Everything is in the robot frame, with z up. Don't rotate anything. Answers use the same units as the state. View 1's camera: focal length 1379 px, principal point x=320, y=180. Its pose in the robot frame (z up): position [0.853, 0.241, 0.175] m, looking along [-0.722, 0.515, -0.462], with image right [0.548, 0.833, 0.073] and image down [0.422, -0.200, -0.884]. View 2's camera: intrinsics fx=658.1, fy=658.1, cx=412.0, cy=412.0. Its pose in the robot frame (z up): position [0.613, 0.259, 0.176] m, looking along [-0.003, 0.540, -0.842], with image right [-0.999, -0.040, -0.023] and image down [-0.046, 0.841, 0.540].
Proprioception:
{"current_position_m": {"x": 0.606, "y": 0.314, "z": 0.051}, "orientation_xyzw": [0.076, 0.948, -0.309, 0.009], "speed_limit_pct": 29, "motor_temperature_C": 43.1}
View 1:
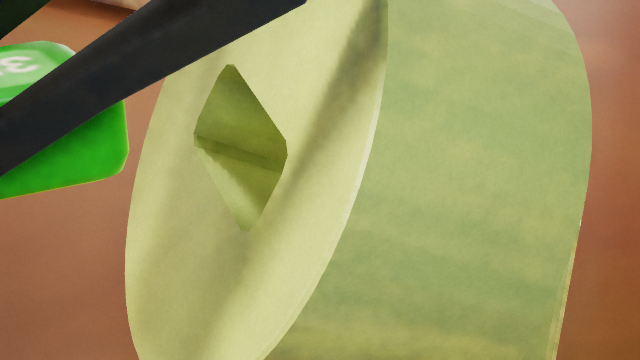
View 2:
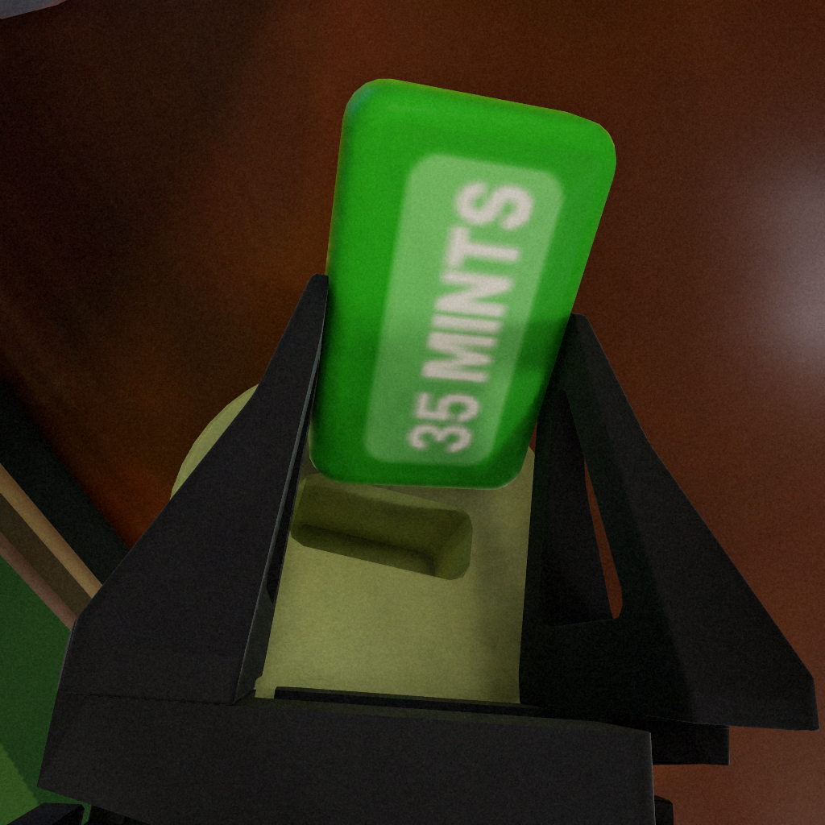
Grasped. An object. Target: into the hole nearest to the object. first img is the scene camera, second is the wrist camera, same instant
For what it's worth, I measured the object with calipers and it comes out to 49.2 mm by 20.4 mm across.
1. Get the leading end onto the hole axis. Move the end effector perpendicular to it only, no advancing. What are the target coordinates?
{"x": 0.604, "y": 0.314, "z": 0.051}
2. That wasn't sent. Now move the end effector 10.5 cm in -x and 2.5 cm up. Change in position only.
{"x": -0.105, "y": 0.000, "z": 0.025}
